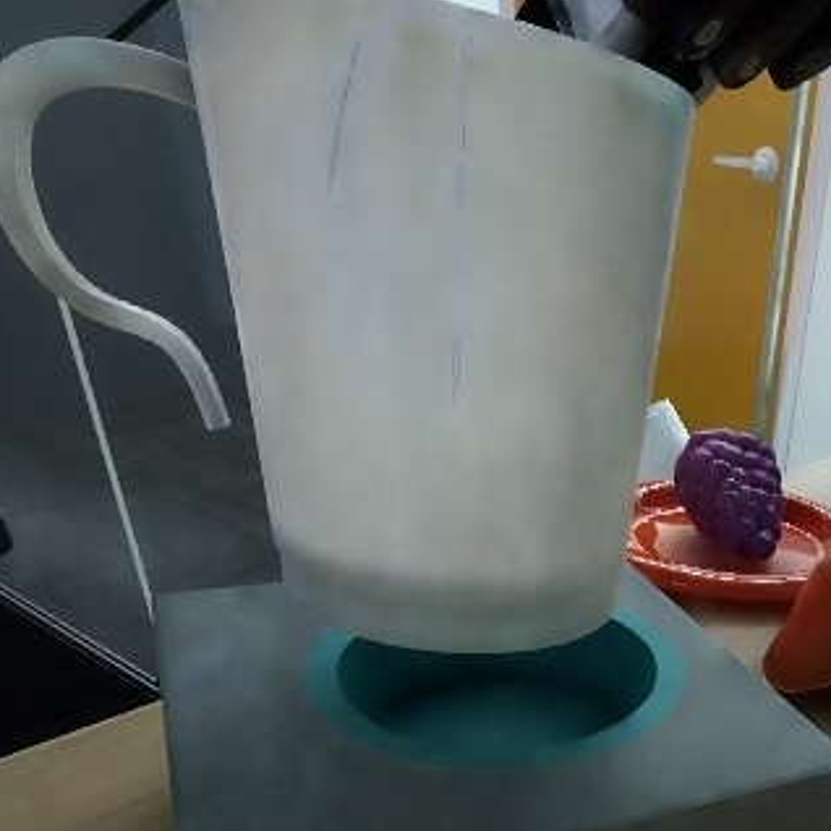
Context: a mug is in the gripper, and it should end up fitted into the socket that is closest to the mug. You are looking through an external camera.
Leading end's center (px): (458, 586)
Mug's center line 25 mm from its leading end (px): (459, 456)
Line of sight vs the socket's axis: 62°
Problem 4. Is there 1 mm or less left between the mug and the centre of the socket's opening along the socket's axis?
No
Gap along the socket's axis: 19.0 mm
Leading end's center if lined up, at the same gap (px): (499, 579)
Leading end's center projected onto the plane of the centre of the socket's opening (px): (463, 670)
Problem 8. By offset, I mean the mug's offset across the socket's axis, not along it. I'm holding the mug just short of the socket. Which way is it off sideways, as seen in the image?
Left.
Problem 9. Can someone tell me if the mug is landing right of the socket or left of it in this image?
It's landing left of it.
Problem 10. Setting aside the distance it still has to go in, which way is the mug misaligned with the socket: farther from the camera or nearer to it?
Nearer
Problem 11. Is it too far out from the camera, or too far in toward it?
Too far in toward the camera, 3.4 mm.
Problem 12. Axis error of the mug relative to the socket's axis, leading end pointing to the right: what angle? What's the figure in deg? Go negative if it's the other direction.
-4
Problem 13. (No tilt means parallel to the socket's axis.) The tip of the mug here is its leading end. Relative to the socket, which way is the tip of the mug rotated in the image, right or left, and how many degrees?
Left, 4 degrees
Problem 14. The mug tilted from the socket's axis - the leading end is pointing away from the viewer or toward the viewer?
Toward
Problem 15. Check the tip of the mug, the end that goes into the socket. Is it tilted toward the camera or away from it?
Toward the camera
